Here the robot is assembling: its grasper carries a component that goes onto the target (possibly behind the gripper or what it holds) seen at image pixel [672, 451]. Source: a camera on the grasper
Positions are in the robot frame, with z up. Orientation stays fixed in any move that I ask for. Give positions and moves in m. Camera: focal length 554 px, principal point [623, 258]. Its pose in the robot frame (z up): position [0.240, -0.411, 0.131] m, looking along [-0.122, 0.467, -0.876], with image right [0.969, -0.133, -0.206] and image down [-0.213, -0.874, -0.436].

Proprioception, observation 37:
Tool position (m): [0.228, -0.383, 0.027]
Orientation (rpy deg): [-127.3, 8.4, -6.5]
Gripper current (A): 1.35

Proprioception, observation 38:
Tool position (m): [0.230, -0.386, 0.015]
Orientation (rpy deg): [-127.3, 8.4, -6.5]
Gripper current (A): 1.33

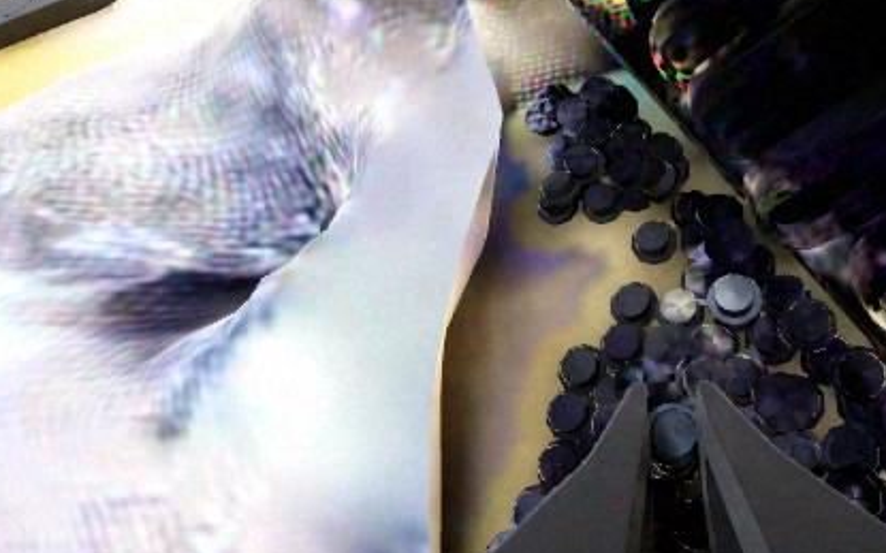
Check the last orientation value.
[-127.3, 8.4, -6.5]
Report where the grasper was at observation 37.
[0.228, -0.383, 0.027]
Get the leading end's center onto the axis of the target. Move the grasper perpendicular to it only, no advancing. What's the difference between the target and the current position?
[-0.001, -0.002, 0.000]
